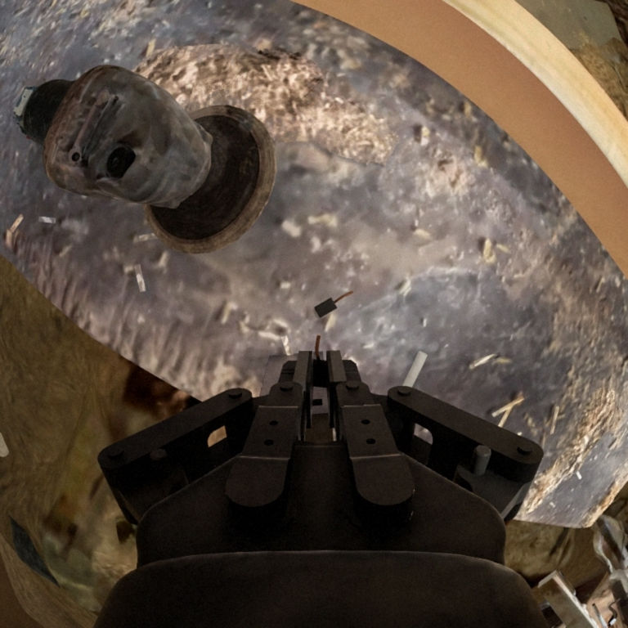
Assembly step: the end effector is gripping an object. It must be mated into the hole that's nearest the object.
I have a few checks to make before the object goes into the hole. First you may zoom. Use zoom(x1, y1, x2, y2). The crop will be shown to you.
zoom(270, 320, 390, 440)
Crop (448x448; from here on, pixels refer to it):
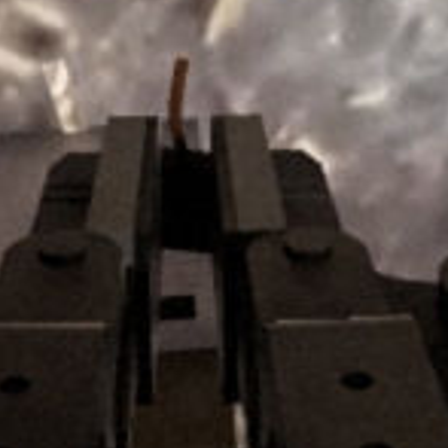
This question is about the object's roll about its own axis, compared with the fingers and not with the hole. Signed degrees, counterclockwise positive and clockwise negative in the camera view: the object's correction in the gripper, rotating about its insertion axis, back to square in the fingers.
12°
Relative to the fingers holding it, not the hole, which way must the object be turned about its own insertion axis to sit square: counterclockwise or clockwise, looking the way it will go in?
Counterclockwise
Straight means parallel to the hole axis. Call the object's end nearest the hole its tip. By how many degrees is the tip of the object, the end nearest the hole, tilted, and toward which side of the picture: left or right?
3° to the left
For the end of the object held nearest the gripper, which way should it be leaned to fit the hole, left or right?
left
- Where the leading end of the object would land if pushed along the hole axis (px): [191, 306]
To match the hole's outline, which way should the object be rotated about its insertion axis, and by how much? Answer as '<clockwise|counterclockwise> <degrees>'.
counterclockwise 15
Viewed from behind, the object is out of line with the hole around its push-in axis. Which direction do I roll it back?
Counterclockwise
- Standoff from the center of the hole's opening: 11 mm
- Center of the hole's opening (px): [161, 309]
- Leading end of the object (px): [185, 241]
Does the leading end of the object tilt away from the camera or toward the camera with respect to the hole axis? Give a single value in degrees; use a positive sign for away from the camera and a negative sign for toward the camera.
8
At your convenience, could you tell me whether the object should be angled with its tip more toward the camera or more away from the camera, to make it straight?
Toward
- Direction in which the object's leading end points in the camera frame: [0.02, 0.91, 0.41]
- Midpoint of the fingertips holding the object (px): [186, 204]
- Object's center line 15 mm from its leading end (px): [184, 151]
